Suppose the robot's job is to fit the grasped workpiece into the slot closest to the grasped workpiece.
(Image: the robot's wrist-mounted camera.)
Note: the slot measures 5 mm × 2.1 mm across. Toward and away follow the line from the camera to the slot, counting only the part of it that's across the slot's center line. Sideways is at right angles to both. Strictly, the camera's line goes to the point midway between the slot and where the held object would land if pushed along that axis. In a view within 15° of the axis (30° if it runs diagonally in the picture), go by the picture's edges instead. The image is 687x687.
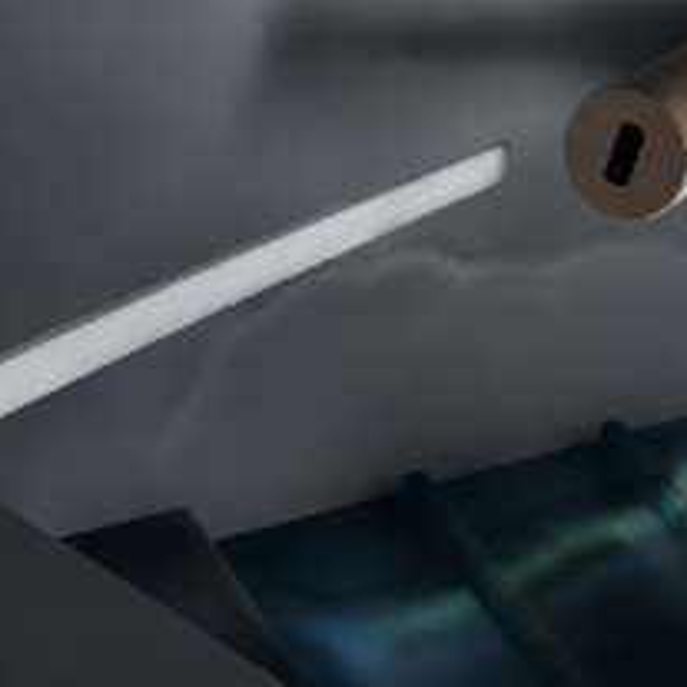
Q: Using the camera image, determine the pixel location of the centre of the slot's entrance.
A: [624, 155]
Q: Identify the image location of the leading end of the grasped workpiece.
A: [500, 161]
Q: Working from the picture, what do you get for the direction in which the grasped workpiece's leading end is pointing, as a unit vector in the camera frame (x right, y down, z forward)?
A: [0.40, -0.25, 0.88]
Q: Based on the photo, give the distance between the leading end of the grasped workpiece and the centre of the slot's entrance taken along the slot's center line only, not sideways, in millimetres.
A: 1.2
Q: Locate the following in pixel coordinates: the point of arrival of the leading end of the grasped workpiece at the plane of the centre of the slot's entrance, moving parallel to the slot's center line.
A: [507, 157]
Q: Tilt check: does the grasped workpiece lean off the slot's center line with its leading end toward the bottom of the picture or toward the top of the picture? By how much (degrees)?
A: 1.0° down
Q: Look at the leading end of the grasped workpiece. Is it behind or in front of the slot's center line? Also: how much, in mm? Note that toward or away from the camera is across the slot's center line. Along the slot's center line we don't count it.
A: 8.8 mm behind
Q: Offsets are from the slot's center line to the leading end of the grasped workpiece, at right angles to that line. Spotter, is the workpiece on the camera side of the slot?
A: No
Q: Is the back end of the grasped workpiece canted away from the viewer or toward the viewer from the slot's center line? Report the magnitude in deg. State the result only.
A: 3.8° toward
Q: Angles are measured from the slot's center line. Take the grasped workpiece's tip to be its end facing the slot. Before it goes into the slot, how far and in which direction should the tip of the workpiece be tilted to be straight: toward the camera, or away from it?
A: 3.8° toward the camera
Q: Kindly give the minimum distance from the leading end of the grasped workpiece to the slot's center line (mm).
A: 9.8
